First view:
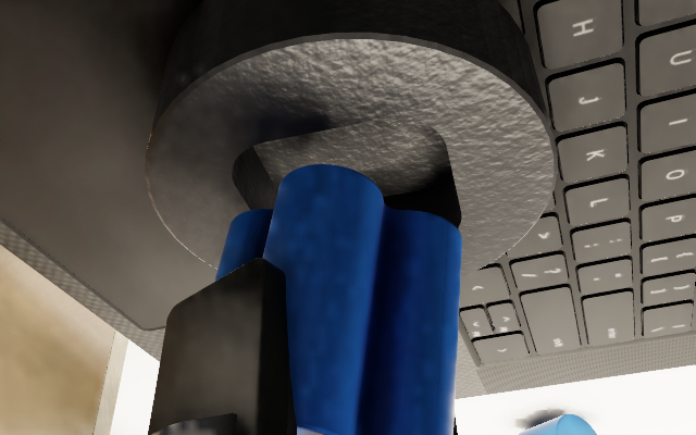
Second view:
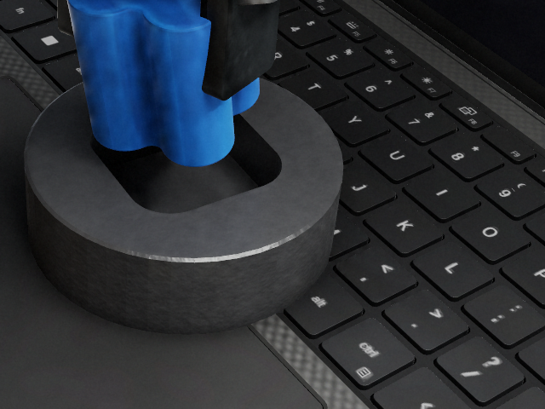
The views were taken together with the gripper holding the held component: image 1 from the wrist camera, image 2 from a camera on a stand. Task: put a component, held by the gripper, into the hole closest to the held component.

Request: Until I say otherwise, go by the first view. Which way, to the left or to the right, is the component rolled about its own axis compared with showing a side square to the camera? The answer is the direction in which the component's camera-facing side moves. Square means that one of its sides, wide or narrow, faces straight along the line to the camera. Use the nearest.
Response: Right

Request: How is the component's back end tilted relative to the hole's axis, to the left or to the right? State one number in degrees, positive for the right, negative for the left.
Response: -8

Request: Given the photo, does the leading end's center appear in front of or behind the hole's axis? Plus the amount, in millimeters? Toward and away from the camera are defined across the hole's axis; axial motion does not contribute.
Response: In front, 3.1 mm

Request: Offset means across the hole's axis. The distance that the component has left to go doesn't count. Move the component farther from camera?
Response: Yes

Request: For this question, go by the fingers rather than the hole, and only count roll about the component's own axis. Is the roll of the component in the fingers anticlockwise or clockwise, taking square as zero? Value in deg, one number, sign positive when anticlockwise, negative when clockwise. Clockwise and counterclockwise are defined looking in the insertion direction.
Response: +14

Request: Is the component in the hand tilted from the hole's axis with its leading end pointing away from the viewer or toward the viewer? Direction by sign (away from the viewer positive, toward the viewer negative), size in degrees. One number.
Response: -4

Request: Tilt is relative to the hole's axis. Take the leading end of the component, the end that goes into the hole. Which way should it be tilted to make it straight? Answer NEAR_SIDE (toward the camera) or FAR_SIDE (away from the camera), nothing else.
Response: FAR_SIDE
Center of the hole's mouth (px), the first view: (351, 200)
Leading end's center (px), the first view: (343, 235)
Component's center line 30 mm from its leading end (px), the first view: (318, 395)
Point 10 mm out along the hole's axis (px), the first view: (352, 241)
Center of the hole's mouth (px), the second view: (185, 151)
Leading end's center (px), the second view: (177, 109)
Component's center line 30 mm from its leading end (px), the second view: (166, 12)
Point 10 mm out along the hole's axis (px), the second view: (187, 119)
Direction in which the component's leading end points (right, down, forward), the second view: [0.03, 0.68, 0.73]
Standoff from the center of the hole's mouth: 10.9 mm
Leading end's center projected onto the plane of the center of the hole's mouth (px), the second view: (175, 144)
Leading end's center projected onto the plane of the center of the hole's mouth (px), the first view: (342, 189)

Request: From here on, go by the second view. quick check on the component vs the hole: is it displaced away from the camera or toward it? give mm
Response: away from the camera, 2.5 mm
